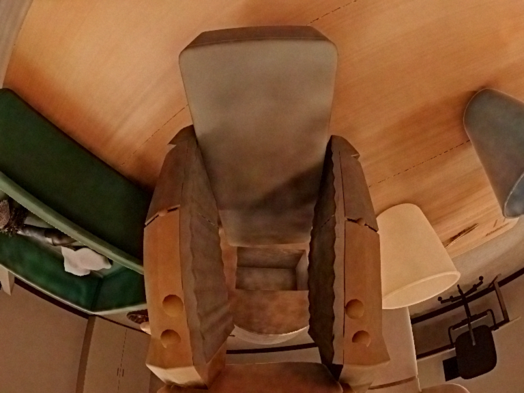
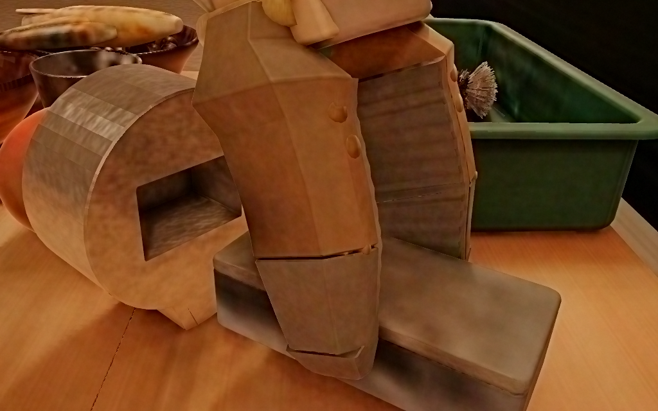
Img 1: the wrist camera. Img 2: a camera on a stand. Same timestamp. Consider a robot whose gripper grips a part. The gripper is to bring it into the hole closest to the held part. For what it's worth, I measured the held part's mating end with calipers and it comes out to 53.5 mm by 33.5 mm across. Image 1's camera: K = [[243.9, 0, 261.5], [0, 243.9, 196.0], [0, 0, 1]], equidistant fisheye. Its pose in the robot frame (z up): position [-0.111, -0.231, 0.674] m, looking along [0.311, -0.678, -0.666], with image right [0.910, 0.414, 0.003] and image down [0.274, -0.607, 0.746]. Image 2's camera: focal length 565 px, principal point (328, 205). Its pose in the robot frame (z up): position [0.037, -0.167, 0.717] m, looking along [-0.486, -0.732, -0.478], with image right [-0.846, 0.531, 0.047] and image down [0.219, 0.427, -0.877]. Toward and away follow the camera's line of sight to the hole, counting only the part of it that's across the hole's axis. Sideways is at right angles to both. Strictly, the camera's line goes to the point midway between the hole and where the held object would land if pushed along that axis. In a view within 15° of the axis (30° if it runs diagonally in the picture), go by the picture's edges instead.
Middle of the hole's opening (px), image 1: (272, 268)
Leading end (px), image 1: (268, 225)
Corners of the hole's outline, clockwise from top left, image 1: (236, 246), (305, 249), (310, 290), (234, 288)
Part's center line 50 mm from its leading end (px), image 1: (265, 172)
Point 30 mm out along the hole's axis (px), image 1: (279, 249)
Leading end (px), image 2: (251, 259)
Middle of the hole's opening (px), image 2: (194, 203)
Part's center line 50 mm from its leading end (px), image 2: (351, 298)
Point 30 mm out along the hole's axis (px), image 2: (241, 227)
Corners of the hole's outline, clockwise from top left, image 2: (135, 187), (240, 149), (242, 215), (144, 262)
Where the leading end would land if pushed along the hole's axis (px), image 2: (208, 235)
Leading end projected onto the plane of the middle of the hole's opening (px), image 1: (263, 245)

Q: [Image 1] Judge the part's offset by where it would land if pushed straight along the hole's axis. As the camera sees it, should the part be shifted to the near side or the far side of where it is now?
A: the near side

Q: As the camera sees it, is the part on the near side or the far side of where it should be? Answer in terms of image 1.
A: the far side

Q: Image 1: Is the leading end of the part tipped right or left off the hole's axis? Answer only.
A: Right

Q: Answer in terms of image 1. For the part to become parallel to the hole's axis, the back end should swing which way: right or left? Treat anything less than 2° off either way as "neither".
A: Right

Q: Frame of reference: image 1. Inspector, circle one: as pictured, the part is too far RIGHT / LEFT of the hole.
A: Left

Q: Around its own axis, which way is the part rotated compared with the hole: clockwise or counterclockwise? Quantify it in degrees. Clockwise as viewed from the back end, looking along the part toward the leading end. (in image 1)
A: Counterclockwise, 1°

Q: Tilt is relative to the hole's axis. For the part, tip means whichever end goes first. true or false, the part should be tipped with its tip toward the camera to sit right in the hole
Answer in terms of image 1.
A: true

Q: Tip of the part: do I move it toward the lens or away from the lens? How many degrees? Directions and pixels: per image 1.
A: Toward the lens, 3°

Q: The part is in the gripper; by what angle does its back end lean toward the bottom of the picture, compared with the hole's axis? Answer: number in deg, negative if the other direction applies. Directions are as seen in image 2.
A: -6

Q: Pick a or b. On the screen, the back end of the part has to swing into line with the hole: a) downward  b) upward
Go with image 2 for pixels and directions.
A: a
